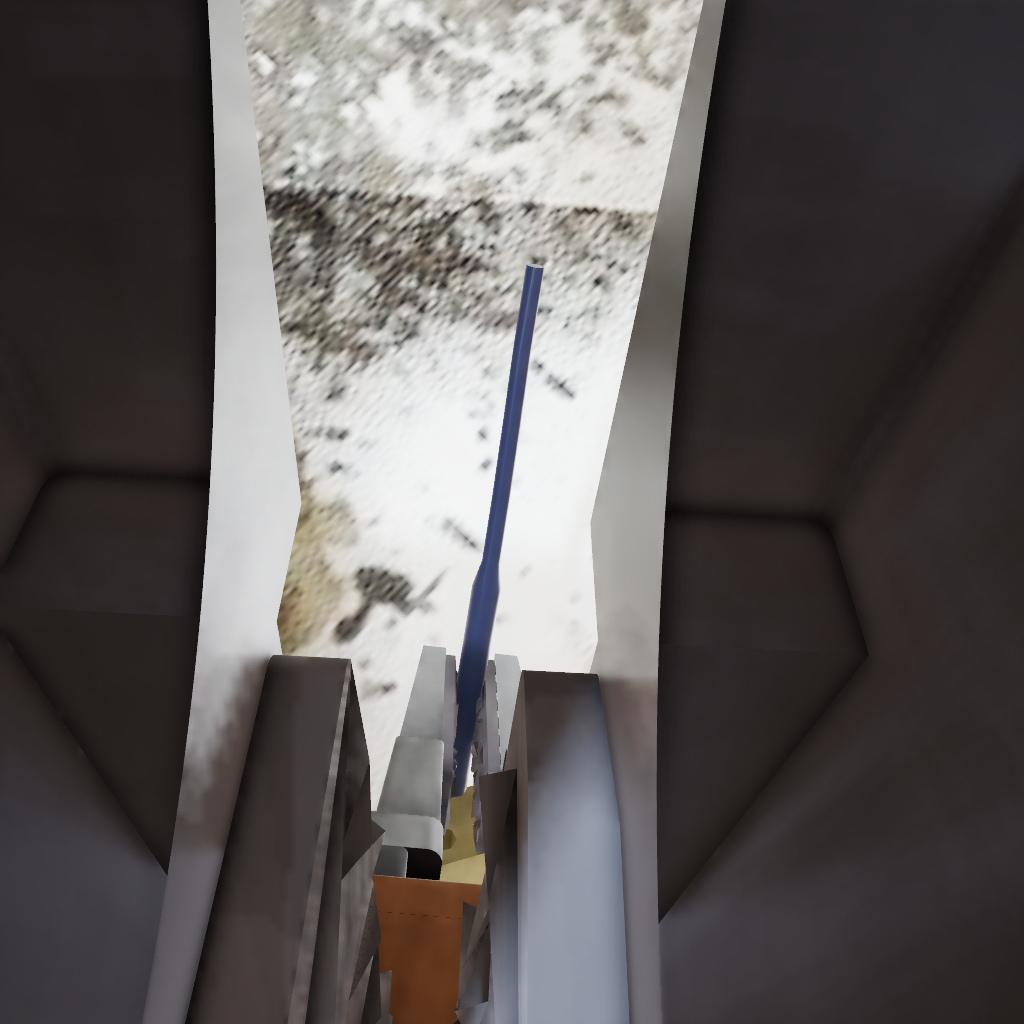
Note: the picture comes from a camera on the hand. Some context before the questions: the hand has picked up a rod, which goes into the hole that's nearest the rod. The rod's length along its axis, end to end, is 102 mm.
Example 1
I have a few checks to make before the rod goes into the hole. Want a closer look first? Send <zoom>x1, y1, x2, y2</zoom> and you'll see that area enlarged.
<zoom>340, 680, 550, 890</zoom>
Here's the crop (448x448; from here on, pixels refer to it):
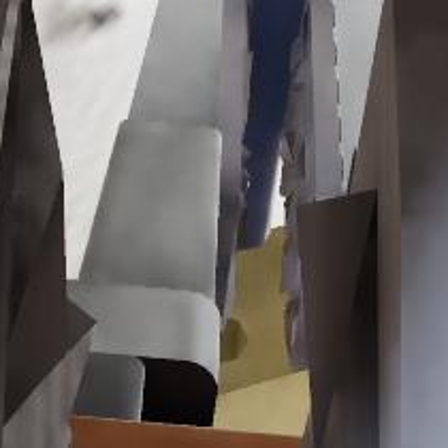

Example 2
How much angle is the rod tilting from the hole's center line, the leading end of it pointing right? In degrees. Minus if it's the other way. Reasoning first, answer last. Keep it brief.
Leading end at (241,230)
20 mm back along its center line: (269,55)
If it were straight, that would be at (249,54)
The difference has a component of 20.0 px right
At about 11.43 px/mm, that's 20.0 / 11.43 = 1.7 mm
Its rear end leans asin(1.7 / 20) = 5° that way, so its leading end points left
Answer: -5

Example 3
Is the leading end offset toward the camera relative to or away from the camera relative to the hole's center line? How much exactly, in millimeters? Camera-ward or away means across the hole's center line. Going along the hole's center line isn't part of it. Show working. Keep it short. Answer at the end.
Leading end at (241,230), hole at (212,339)
Gap along the axis ≈ 9.4 mm
Pushed straight in, it lands at (238,307)
Its miss has a component of 32.2 px away from the camera
Scale that way ≈ 8.0 px/mm
Offset = 32.2 / 8.0 = 4.0 mm
Answer: Away, 4.0 mm

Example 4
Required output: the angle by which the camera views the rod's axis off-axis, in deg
48°

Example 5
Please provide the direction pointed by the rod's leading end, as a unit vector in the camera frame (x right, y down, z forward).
[-0.15, 0.89, 0.42]

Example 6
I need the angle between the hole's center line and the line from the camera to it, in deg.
45°
